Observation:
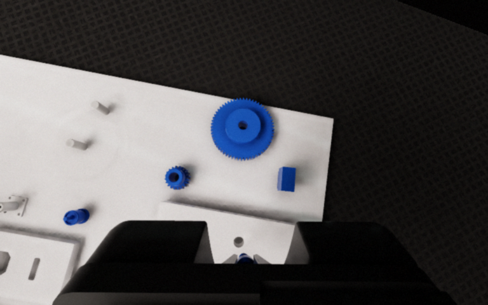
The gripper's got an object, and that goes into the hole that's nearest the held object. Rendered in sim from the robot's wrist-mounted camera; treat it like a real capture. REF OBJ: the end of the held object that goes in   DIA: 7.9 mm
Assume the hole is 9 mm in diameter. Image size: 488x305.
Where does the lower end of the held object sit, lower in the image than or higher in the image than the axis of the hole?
lower
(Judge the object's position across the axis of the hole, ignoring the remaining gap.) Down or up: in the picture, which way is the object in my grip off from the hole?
down
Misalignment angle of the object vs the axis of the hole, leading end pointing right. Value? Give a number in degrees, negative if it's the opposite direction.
+0.2
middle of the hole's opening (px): [238, 242]
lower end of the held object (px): [243, 258]
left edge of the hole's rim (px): [233, 242]
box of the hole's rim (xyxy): [233, 236, 243, 247]
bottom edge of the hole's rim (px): [238, 247]
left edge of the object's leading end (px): [238, 258]
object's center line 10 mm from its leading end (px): [244, 261]
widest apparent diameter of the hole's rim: 11 px
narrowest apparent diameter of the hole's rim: 10 px
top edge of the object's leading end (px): [243, 253]
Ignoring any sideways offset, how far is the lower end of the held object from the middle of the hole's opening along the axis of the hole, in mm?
Unclear from nearly end-on: roughly 20 to 42 mm. A look from the side would settle it.
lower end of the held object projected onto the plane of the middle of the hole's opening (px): [242, 249]
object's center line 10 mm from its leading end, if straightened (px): [244, 262]
